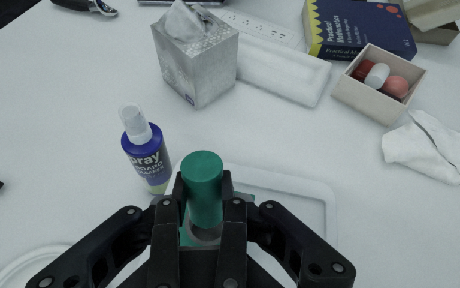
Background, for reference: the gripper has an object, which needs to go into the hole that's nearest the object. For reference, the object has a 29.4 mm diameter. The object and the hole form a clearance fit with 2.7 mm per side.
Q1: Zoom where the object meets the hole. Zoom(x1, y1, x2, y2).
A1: zoom(130, 130, 270, 270)
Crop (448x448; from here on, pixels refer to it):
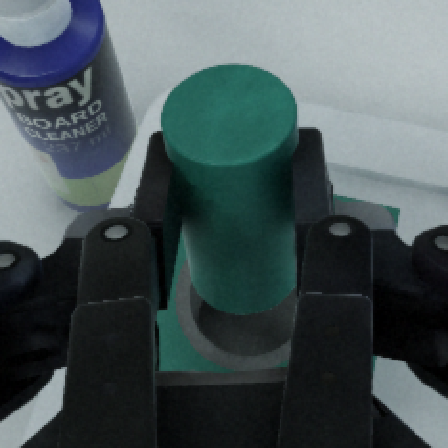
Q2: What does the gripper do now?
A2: Tilt the object's back end 14 degrees nearer to the camera, pivoting on its lower end. Then push it straight in.
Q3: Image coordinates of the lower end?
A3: [246, 264]
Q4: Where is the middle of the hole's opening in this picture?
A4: [250, 292]
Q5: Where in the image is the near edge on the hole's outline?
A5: [256, 355]
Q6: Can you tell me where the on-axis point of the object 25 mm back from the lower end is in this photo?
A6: [240, 207]
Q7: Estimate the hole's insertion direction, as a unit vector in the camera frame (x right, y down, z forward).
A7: [-0.04, 0.54, 0.84]
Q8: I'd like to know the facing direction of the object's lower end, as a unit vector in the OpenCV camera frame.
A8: [0.00, 0.73, 0.69]
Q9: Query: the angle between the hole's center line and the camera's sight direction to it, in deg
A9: 16
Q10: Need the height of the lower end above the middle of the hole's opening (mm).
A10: 23.8
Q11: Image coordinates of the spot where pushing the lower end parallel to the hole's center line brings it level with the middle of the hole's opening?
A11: [249, 290]
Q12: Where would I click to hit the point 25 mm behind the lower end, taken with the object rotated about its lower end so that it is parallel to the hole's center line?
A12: [242, 231]
